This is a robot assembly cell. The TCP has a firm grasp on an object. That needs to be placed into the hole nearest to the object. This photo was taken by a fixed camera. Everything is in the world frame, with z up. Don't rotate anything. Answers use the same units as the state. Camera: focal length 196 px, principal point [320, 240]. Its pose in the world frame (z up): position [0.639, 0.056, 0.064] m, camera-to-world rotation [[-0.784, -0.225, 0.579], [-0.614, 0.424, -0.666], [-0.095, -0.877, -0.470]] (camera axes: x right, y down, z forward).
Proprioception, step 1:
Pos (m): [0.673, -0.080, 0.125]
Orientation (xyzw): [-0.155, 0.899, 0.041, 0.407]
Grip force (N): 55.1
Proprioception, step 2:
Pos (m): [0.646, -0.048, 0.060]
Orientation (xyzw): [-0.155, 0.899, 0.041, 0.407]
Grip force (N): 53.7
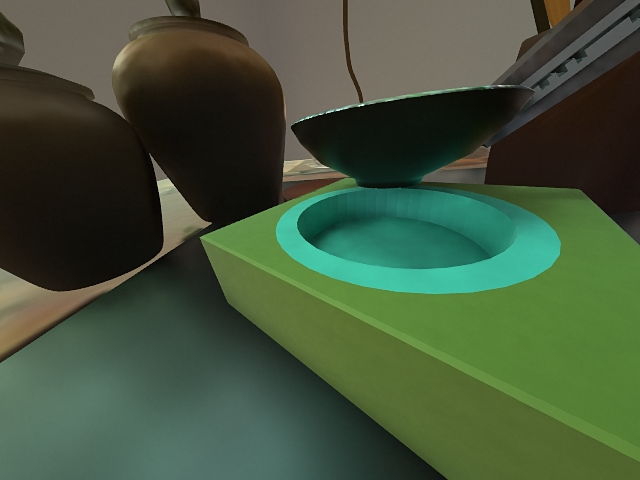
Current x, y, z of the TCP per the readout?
[0.646, -0.048, 0.060]

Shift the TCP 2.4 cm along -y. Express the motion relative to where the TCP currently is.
[0.000, -0.024, 0.000]

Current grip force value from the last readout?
53.7 N

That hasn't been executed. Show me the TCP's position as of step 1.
[0.673, -0.080, 0.125]

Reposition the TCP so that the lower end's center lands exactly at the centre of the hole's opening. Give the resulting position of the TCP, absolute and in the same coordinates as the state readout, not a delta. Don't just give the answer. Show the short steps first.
Now at [0.646, -0.048, 0.060]
Move by [-0.010, 0.022, -0.006]
x: 0.646 - 0.010 = 0.636
y: -0.048 + 0.022 = -0.026
z: 0.060 - 0.006 = 0.054
So: [0.636, -0.026, 0.054]
